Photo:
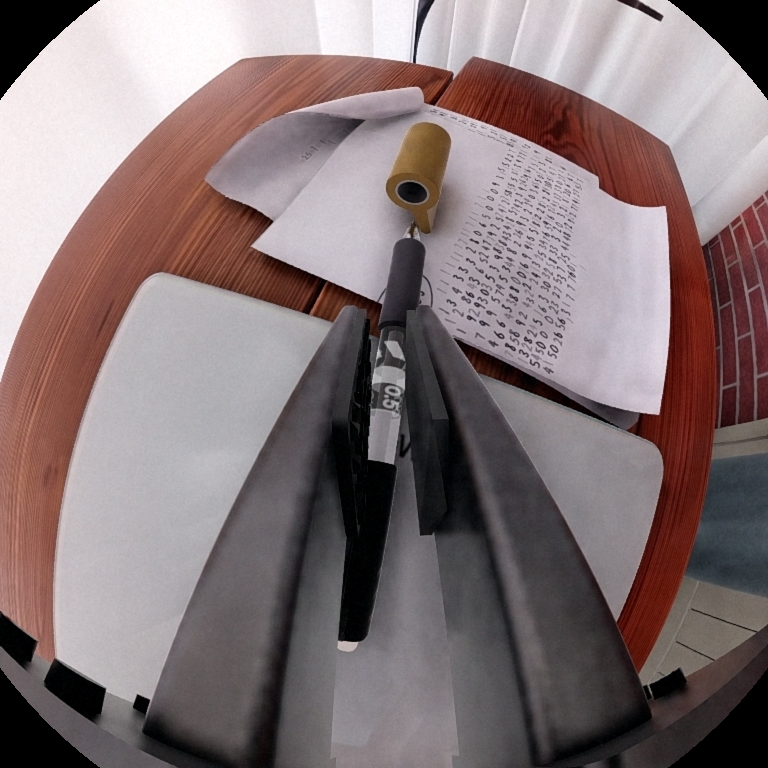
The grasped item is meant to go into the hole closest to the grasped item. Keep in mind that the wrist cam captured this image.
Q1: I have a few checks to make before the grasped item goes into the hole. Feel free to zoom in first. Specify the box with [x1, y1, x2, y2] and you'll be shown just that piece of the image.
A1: [330, 120, 520, 310]
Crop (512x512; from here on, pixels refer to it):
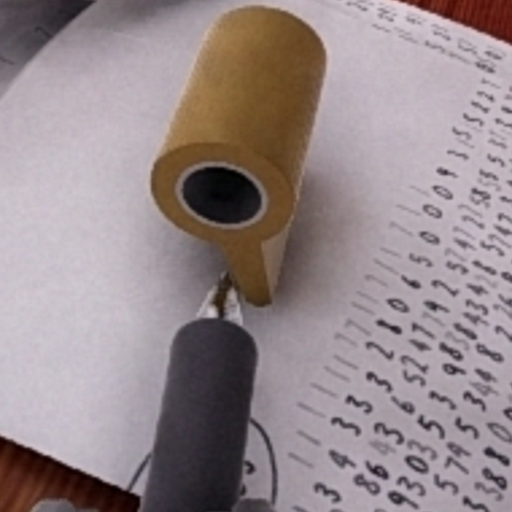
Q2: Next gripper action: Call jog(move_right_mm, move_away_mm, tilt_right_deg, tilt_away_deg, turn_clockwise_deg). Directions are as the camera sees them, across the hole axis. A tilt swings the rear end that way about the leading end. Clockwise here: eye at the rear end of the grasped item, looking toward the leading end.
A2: jog(-3.9, 0.4, -4, 8, 0)
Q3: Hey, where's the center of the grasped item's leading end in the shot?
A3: (226, 271)
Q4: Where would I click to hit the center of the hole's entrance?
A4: (221, 196)
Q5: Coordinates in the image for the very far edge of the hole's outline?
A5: (214, 222)
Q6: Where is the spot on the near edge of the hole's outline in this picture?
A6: (229, 168)
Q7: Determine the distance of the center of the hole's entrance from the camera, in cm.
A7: 14.7 cm
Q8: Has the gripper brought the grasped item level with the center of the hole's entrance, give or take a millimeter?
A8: No
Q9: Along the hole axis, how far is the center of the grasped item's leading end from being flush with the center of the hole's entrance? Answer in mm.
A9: 16 mm
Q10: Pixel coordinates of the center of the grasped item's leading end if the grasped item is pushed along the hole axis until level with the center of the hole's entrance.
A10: (246, 200)
